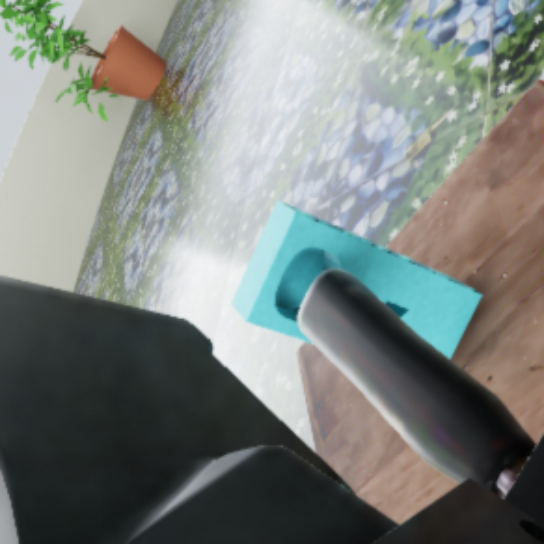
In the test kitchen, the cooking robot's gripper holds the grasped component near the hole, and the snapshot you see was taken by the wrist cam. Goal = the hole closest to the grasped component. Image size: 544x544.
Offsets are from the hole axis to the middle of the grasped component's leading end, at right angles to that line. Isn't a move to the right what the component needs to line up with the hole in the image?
No
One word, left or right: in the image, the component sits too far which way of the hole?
right
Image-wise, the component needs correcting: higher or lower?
Higher
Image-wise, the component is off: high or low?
Low
